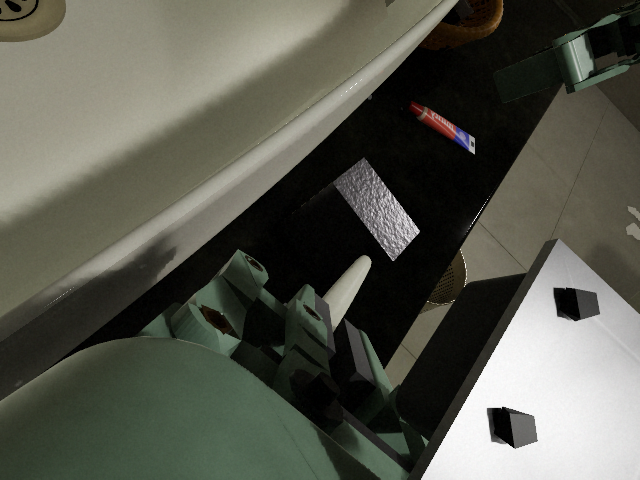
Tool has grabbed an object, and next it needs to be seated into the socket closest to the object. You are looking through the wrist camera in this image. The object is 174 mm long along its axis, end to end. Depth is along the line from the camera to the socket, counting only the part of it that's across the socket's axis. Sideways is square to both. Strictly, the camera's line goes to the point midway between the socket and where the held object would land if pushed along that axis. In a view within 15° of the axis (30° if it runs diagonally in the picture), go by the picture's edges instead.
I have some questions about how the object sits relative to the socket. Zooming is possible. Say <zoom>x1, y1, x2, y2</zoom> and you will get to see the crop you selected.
<zoom>300, 210, 410, 320</zoom>
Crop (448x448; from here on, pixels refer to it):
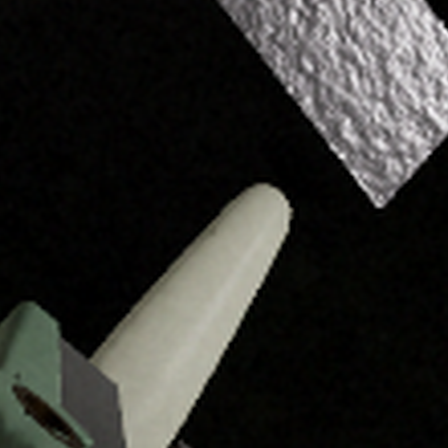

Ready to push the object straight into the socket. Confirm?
Not yet. Tilt the object's rear end 6 deg left and 8 deg farther from the camera, pivoting on its leading end. Move the object 1 mm left and 6 mm farther from the camera. Then push it straight in.
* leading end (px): (277, 193)
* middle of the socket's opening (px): (290, 167)
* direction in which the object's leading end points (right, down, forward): [0.48, -0.54, 0.69]
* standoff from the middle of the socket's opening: 9 mm
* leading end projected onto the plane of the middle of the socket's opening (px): (316, 152)
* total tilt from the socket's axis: 10 deg
